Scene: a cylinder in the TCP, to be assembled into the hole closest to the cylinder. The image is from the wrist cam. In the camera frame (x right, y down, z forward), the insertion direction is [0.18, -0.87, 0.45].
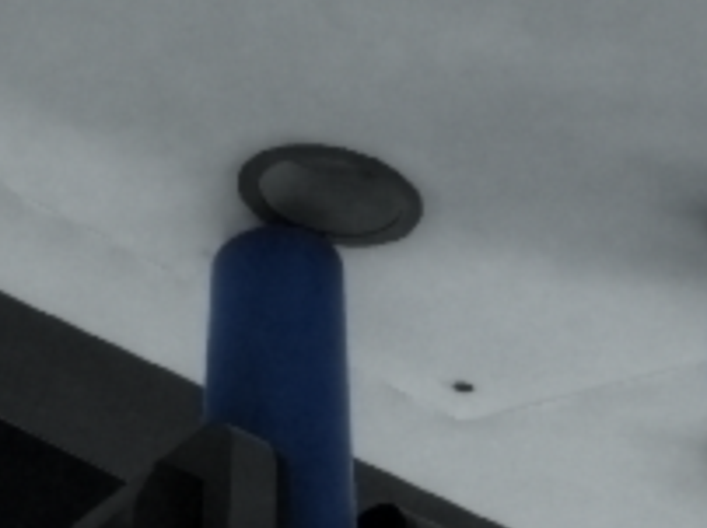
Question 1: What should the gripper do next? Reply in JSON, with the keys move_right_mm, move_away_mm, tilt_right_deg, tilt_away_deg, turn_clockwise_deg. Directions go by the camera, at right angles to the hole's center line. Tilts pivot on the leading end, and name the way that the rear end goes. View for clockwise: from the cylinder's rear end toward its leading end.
{"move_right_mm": 4.2, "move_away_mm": -9.8, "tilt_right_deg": -10, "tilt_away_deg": 17, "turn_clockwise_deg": 0}
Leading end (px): [277, 269]
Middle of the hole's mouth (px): [329, 199]
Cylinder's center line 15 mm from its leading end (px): [278, 366]
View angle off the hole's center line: 59°
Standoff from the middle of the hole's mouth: 5.2 mm
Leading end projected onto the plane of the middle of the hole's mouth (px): [285, 232]
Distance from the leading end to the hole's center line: 10.7 mm
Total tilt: 19°
